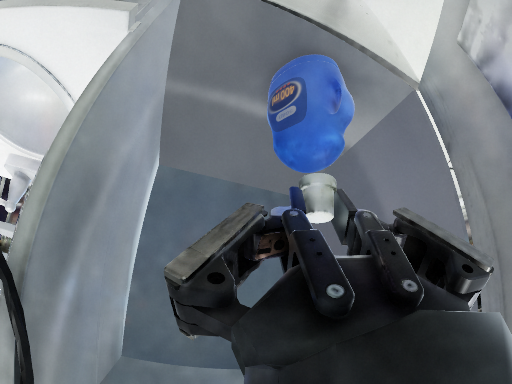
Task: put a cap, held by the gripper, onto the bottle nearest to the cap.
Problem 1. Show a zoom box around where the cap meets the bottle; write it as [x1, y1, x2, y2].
[260, 130, 360, 230]
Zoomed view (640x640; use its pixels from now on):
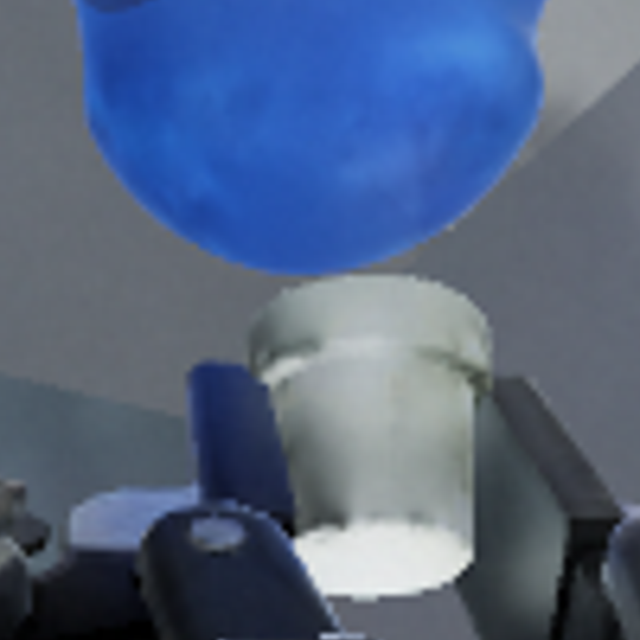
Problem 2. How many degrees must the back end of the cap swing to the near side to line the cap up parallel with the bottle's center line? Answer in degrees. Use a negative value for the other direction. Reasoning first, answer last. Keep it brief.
If it were straight, the cap would be seen about 60° from end-on
It's seen about 61° from end-on
Its back end leans 61 - 60 = 1° to the far side, so its leading end points to the near side
So: 1
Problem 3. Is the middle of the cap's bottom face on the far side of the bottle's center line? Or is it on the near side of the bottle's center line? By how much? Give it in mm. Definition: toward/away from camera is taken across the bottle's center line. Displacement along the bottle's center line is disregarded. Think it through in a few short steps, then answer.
Leading end at (364, 337), bottle at (342, 238)
Gap along the axis ≈ 14.8 mm
Pushed straight on, it lands at (355, 217)
Its miss has a component of 19.6 px to the near side
Scale that way ≈ 5.14 px/mm
Offset = 19.6 / 5.14 = 3.8 mm
So: 3.8 mm to the near side
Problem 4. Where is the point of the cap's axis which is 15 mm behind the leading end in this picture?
(370, 470)
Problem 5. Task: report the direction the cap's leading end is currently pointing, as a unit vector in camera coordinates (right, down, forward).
[0.07, -0.89, 0.45]
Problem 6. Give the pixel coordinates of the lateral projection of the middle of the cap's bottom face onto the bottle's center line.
(350, 356)
